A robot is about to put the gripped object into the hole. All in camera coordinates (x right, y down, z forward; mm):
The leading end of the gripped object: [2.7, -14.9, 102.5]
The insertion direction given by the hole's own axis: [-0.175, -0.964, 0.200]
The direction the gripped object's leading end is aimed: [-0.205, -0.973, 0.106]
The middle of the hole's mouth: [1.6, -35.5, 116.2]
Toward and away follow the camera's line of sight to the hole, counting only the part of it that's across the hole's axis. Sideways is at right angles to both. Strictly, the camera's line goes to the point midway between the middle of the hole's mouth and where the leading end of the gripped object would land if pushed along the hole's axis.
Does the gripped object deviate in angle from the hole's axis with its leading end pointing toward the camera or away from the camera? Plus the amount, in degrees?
Toward, 6 deg
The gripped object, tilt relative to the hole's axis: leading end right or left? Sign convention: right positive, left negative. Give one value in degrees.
-1
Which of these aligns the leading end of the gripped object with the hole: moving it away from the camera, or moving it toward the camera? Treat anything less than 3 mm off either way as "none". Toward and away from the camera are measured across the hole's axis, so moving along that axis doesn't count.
Away
